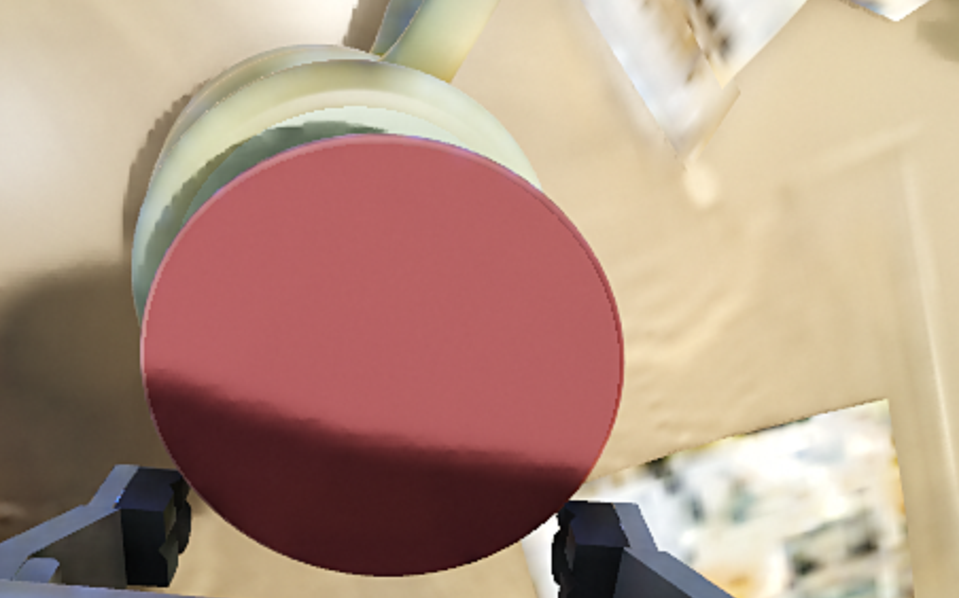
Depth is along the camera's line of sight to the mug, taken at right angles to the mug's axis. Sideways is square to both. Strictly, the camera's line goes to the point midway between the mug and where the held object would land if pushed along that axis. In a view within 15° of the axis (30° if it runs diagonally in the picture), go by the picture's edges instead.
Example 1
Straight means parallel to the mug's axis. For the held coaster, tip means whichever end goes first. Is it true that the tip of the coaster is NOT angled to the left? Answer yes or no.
yes

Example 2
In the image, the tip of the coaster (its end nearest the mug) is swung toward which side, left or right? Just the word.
right

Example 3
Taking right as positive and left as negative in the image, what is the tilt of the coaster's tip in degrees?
11.5°

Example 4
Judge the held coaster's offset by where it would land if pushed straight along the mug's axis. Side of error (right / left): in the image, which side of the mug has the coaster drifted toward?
Left

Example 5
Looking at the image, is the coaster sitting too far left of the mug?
Yes

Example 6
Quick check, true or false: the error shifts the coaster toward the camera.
False

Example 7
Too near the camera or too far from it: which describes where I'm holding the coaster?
Too far from it.
